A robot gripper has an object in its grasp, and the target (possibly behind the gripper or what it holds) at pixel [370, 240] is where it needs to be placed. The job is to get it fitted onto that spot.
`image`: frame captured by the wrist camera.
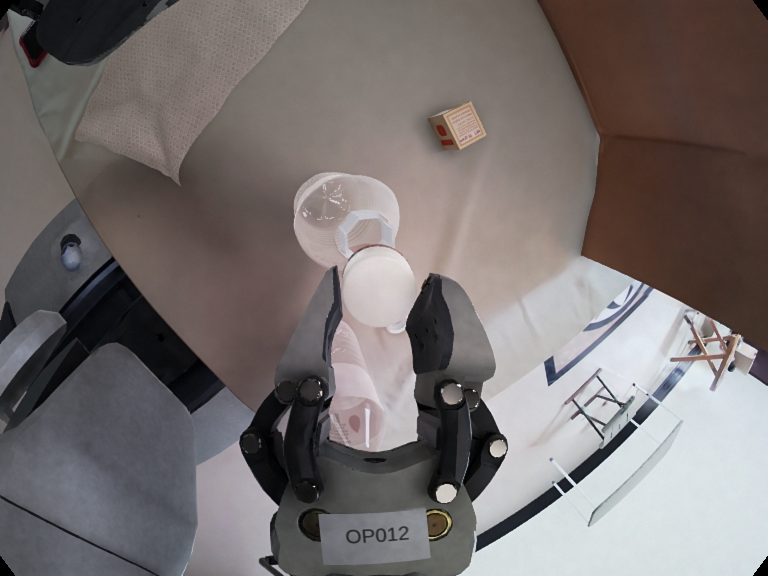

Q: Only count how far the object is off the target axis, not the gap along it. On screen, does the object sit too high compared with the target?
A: No
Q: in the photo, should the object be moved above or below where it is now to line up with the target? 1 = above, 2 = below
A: 1
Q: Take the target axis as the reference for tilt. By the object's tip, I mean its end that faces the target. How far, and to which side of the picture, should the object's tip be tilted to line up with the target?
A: 14.2° to the left
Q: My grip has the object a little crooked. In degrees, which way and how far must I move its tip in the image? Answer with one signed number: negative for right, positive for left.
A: 14.2°
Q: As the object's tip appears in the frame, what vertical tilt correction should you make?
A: Tip tilted up
